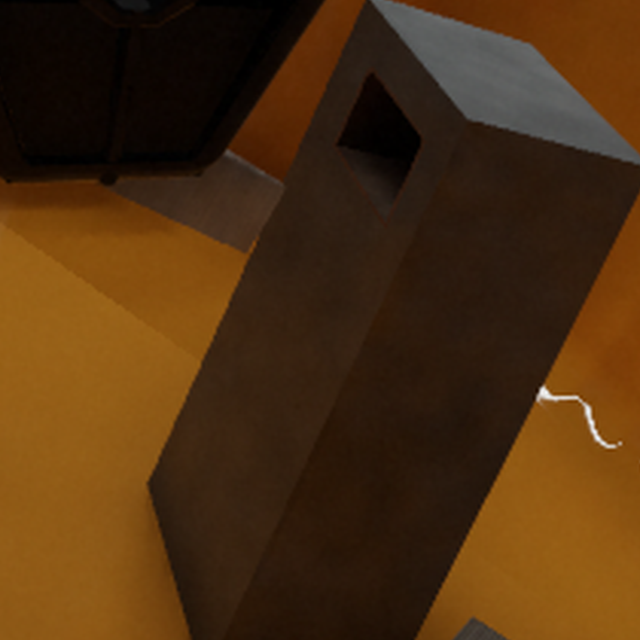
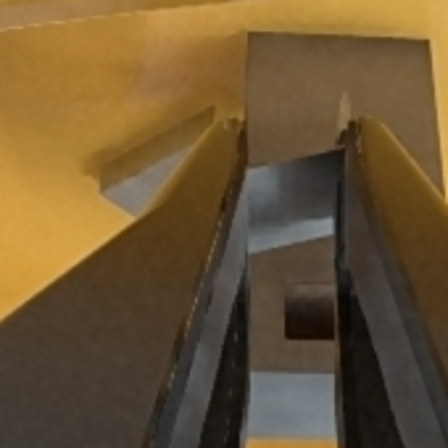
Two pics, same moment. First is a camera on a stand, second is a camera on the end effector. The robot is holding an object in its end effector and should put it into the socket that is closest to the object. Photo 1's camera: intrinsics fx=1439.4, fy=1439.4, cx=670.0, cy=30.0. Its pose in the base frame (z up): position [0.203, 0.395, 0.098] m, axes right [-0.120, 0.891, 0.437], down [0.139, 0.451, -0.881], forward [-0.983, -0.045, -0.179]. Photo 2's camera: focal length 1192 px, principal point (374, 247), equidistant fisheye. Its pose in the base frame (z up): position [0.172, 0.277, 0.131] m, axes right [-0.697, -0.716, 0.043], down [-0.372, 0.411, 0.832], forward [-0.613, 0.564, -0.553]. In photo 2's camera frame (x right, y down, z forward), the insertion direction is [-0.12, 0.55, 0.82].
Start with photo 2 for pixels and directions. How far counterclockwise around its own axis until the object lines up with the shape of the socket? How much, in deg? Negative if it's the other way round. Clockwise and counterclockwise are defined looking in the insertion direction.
-15

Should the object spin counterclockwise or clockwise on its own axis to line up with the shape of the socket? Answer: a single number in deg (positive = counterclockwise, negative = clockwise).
-15
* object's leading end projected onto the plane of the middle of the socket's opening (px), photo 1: (383, 228)
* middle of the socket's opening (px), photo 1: (377, 142)

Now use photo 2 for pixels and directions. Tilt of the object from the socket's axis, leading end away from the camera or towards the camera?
away

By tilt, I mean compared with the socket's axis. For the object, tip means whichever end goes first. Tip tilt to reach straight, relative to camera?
15° toward the camera.

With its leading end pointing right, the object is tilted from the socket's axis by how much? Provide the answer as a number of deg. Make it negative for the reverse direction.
0
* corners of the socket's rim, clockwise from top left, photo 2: (284, 283), (398, 286), (401, 342), (284, 339)
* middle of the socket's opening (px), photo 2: (342, 312)
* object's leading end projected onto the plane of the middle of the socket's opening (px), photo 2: (282, 281)
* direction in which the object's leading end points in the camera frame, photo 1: [0.61, 0.47, 0.64]
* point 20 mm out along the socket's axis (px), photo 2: (358, 224)
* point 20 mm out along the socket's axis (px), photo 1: (165, 91)
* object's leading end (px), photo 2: (288, 219)
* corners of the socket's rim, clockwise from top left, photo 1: (370, 69), (423, 140), (384, 223), (336, 145)

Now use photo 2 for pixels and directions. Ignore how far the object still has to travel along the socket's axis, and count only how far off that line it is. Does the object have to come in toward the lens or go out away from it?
in

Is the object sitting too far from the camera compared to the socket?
Yes
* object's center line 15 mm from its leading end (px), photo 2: (290, 173)

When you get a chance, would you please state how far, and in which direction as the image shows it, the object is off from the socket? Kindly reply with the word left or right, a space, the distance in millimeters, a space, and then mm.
left 8.3 mm
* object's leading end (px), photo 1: (234, 197)
